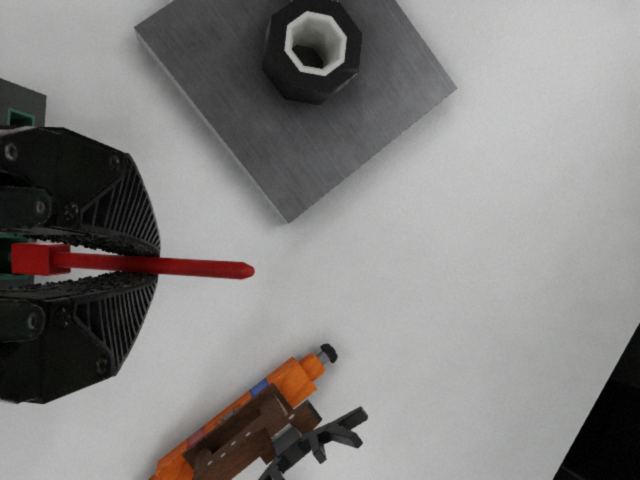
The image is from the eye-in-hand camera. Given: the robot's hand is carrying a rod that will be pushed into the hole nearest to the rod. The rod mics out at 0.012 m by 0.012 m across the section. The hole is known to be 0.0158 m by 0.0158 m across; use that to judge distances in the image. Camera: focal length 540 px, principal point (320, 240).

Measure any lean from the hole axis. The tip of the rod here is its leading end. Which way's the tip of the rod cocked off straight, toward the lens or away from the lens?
Away
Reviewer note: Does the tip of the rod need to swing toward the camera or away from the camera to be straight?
The tip needs to swing 4° toward the camera.
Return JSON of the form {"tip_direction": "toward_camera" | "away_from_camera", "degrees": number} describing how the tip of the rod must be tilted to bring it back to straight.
{"tip_direction": "toward_camera", "degrees": 4}
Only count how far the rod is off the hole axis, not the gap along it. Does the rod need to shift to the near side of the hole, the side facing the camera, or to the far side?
far
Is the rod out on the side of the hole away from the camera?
No
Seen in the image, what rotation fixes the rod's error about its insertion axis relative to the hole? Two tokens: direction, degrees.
clockwise 5
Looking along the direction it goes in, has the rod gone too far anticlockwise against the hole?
Yes
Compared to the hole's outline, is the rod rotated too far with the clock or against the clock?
against
